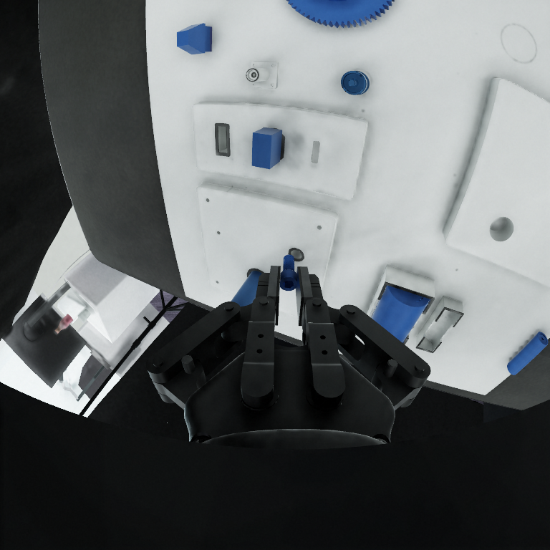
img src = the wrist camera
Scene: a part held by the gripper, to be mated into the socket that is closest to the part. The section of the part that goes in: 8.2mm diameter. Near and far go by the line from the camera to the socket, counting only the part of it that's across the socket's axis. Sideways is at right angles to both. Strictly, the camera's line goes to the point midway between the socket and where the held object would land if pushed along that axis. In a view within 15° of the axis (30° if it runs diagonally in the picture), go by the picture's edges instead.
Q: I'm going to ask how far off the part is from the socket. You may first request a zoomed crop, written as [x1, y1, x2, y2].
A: [230, 210, 330, 310]
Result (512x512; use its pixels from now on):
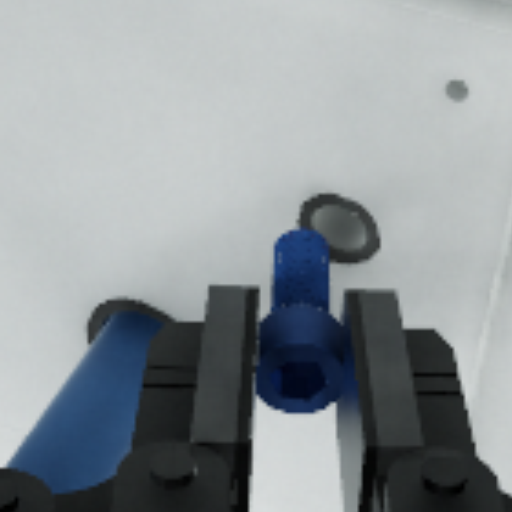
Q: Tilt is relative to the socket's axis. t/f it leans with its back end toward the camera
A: true
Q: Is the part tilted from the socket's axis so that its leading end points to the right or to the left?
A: Left
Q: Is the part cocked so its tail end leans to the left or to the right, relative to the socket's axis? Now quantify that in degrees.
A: Right, 18°
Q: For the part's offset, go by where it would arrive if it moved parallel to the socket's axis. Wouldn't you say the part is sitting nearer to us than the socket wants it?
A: No
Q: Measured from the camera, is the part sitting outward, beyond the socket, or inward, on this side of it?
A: Outward
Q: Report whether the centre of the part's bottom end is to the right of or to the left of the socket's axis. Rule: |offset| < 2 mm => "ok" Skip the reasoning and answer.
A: Left
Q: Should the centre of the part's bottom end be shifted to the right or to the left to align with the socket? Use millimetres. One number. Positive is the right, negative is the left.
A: 3.3
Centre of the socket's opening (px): [338, 230]
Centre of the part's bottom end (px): [301, 248]
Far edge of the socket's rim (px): [326, 249]
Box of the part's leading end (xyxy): [273, 226, 328, 270]
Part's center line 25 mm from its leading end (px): [298, 362]
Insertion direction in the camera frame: [0.38, -0.62, 0.69]
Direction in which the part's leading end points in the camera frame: [0.05, -0.65, 0.76]
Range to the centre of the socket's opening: 20.8 cm
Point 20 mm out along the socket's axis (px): [290, 311]
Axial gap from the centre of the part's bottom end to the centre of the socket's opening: 5.6 mm
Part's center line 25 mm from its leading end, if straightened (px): [235, 355]
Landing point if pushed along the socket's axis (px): [314, 226]
